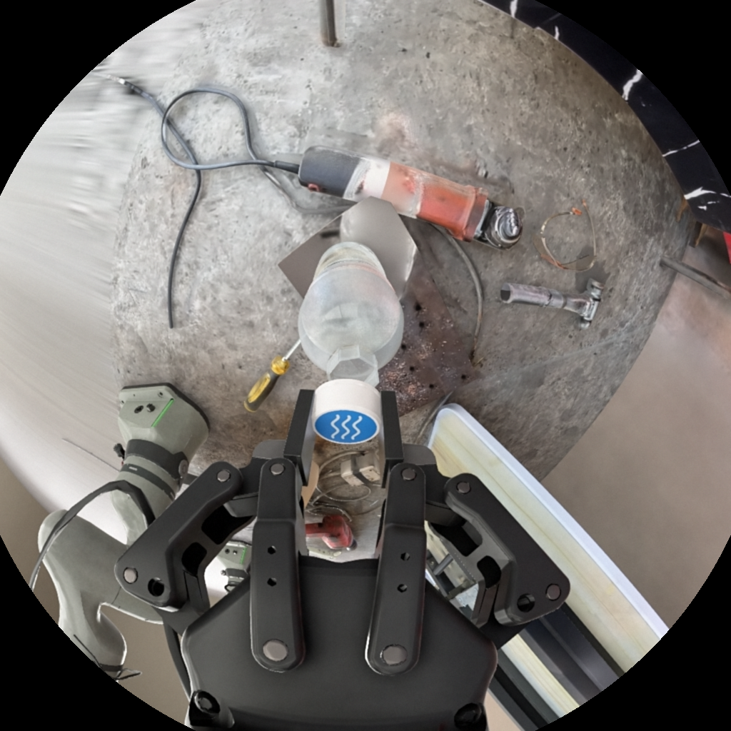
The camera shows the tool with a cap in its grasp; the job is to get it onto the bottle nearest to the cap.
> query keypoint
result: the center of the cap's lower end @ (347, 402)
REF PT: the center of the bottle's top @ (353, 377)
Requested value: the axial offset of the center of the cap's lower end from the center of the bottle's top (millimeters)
13.0 mm

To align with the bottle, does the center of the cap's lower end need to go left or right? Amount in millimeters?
Right, 3.2 mm

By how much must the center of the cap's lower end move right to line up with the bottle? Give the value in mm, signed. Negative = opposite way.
3.2

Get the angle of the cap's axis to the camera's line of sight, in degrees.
52.5°

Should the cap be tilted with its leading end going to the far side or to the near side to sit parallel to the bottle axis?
Far side

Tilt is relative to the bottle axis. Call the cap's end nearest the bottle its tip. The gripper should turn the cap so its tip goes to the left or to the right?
So the tip goes to the left.

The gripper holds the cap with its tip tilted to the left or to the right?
The tip is tilted to the right.

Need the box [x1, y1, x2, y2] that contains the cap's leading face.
[313, 378, 382, 421]

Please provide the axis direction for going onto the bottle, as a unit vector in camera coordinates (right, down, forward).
[-0.07, -0.55, 0.83]

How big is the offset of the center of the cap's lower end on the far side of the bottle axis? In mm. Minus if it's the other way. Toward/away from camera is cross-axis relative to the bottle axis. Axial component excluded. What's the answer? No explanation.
4.1
